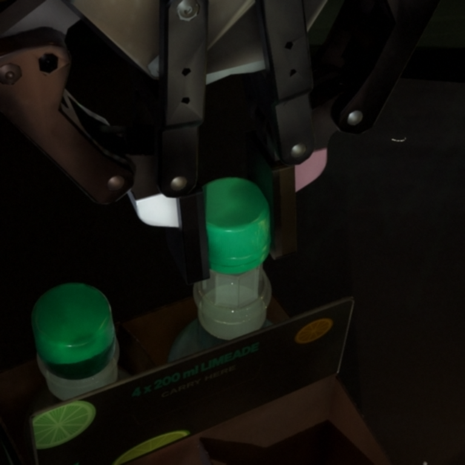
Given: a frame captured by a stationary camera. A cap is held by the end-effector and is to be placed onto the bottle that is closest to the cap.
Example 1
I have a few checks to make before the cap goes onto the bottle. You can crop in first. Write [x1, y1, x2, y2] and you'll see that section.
[150, 190, 270, 310]
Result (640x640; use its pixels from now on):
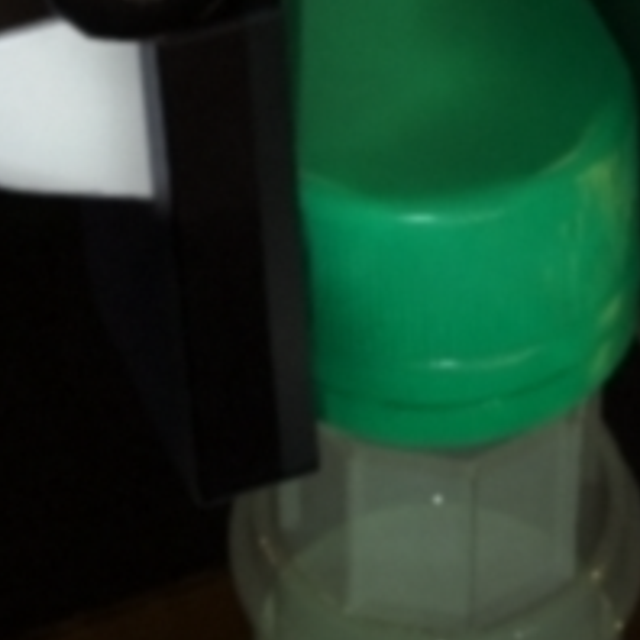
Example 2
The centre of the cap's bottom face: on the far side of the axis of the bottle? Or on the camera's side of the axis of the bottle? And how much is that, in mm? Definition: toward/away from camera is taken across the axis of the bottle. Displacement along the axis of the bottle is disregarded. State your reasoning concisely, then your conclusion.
Bottom at [439, 299], bottle at [441, 349]
Gap along the axis ≈ 4.0 mm
Pushed straight on, it lands at [439, 340]
Its miss has a component of 9.3 px away from the camera
Scale that way ≈ 12.95 px/mm
Offset = 9.3 / 12.95 = 0.7 mm
Final answer: far side, 0.7 mm
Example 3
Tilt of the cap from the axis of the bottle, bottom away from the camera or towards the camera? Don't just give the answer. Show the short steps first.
Bottom at [439, 299]
10 mm back along its center line: [432, 182]
If it were straight, that would be at [441, 194]
The difference has a component of 12.5 px away from the camera
At about 13.05 px/mm, that's 12.5 / 13.05 = 1.0 mm
Its tail end leans asin(1.0 / 10) = 6° that way, so its bottom points towards the camera
Final answer: towards
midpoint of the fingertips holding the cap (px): [436, 321]
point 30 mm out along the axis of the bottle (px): [445, 28]
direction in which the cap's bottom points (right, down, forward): [0.04, 0.70, 0.71]
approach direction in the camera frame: [-0.01, 0.63, 0.78]
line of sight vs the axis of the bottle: 38 degrees
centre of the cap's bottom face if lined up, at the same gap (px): [441, 308]
